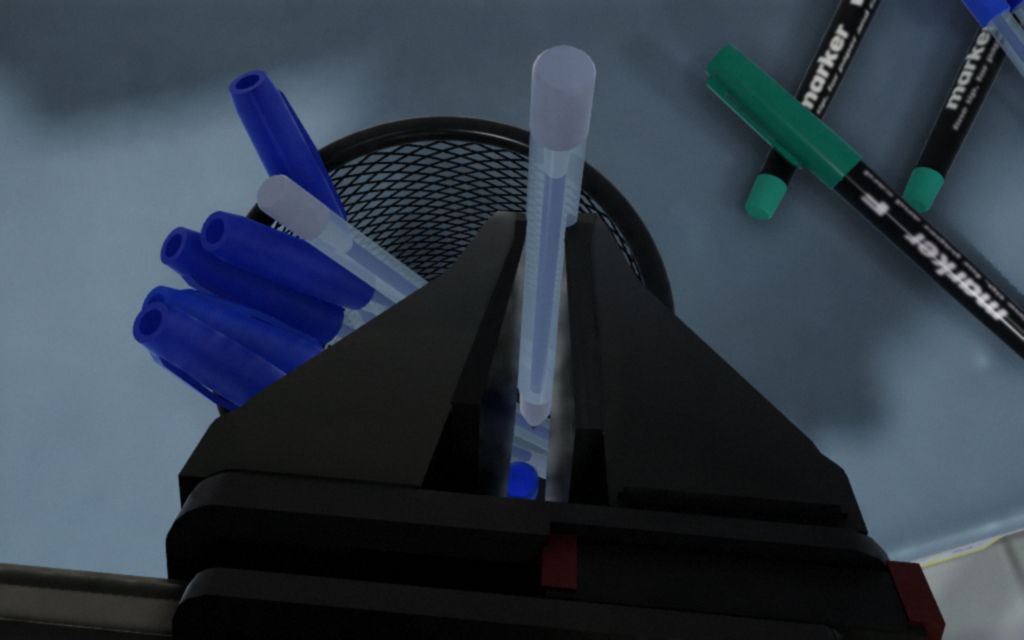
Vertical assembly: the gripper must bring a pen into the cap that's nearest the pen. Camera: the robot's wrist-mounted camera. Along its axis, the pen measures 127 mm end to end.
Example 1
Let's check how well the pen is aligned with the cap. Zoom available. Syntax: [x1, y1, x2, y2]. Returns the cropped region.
[430, 380, 610, 560]
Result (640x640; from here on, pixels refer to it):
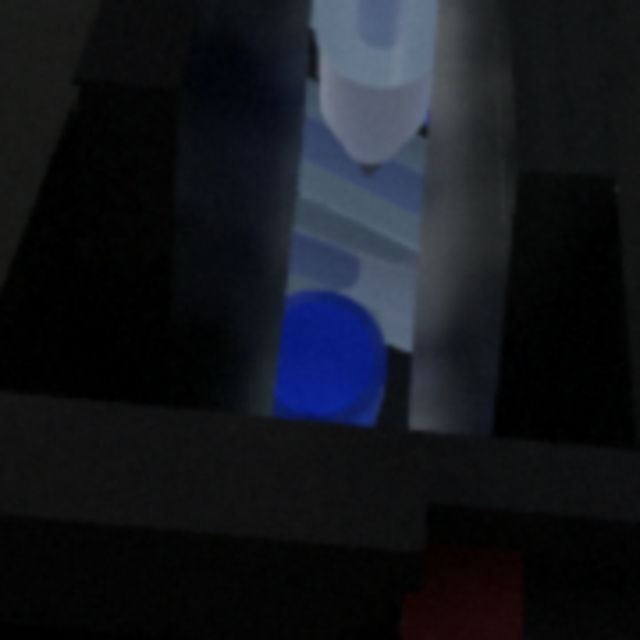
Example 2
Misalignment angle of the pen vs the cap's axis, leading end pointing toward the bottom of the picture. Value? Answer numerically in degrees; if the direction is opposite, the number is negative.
+5
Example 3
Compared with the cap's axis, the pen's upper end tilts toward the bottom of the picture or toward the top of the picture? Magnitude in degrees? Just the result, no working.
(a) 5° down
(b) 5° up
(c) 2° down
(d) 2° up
b
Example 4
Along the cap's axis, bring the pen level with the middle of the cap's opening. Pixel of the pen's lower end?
(353, 251)
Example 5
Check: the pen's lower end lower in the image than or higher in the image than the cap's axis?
higher
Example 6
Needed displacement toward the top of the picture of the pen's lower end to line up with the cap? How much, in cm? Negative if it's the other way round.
-0.72
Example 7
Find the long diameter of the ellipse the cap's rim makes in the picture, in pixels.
115 px
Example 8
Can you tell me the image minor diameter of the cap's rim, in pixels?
112 px
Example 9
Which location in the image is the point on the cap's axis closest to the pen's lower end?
(329, 287)
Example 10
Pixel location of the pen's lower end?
(368, 172)
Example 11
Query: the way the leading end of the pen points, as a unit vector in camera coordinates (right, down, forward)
[-0.01, 0.42, 0.91]
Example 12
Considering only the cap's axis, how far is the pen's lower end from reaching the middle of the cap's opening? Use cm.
Unclear when looking along the axis: roughly 1.00 to 3.70 cm. A look from the side would settle it.
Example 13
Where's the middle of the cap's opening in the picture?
(316, 358)
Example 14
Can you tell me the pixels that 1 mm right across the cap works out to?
15.2
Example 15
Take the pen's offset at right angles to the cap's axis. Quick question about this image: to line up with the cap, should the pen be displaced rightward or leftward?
It should be displaced leftward.
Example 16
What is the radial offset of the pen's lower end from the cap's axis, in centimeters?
0.76 cm
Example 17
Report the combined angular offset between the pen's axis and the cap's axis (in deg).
5°
